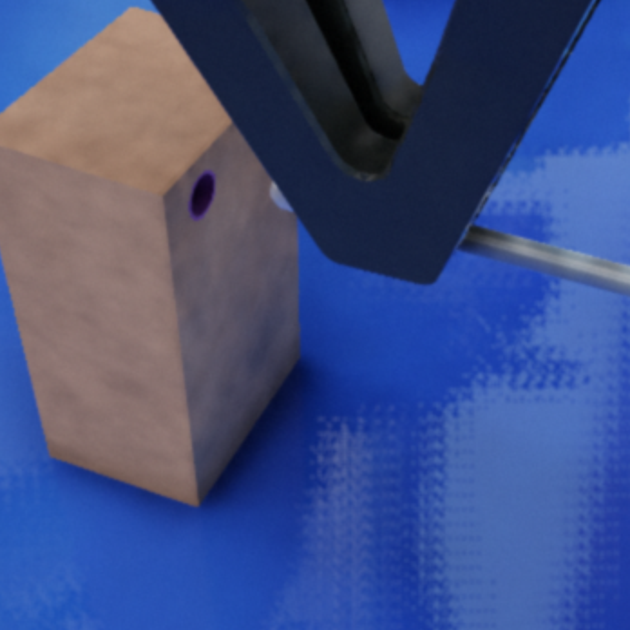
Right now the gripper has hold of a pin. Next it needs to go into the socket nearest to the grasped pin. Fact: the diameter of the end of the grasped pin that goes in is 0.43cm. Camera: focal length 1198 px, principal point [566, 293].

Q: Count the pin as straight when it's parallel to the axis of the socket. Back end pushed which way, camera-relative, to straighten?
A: Away from the camera.
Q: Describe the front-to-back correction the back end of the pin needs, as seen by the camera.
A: Leaning away from the camera
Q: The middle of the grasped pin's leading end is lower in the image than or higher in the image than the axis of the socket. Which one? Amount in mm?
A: 3.3 mm higher
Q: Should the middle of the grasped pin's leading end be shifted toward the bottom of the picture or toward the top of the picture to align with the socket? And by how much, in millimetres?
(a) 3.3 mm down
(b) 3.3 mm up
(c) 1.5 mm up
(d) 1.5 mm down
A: a
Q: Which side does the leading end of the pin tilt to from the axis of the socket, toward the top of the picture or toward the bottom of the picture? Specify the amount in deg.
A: 2° down
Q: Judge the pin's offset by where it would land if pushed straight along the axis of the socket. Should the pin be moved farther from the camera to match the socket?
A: Yes
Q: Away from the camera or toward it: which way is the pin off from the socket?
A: toward
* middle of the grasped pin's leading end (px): [274, 186]
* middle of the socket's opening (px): [202, 195]
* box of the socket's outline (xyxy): [191, 173, 214, 216]
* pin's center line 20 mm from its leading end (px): [440, 231]
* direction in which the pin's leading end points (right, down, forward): [-0.95, -0.26, 0.18]
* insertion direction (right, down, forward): [-0.95, -0.29, 0.12]
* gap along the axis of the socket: 9.5 mm
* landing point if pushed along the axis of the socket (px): [197, 163]
